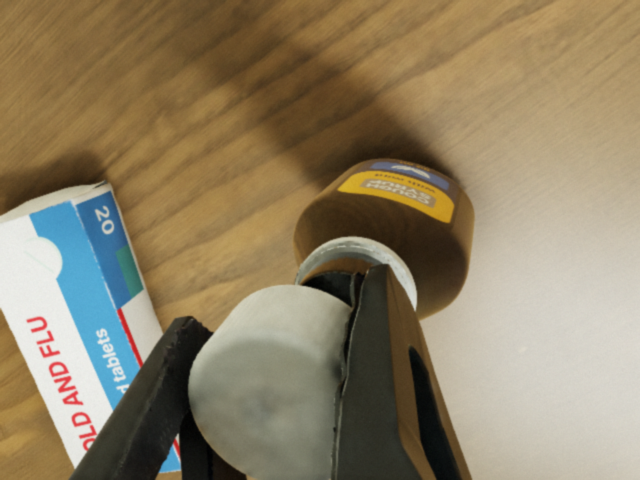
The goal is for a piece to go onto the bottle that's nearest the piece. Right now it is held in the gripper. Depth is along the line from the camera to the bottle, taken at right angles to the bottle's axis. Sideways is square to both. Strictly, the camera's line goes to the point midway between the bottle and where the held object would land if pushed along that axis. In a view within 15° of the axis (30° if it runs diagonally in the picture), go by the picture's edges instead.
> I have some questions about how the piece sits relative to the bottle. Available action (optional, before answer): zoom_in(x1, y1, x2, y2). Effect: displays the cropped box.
zoom_in(100, 90, 490, 480)
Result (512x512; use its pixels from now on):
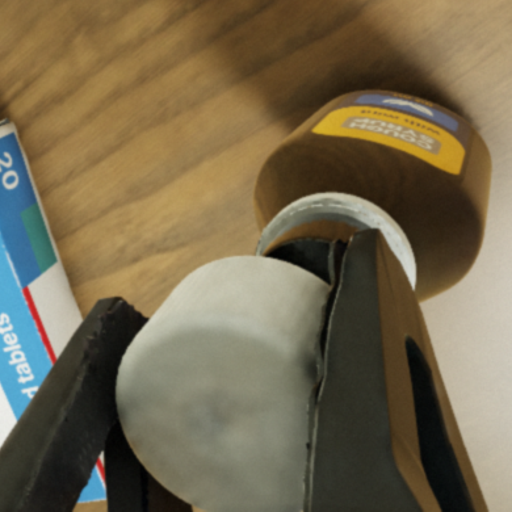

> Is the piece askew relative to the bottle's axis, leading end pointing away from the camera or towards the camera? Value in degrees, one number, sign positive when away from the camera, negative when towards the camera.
-5

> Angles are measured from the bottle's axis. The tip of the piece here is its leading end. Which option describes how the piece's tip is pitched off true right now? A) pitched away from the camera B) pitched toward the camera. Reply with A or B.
B

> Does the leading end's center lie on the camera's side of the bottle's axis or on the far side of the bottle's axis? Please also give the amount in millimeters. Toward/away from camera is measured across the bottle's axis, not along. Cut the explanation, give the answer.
5.9 mm to the camera's side

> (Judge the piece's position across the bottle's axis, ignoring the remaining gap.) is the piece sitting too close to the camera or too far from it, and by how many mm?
too close to the camera, 5.9 mm
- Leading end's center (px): (264, 358)
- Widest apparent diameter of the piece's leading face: 227 px
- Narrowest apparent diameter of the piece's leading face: 184 px
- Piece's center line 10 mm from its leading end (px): (240, 399)
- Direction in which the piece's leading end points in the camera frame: [0.28, -0.36, 0.89]
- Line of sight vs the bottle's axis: 27°
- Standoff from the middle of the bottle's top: 32.0 mm
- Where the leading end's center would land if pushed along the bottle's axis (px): (316, 271)
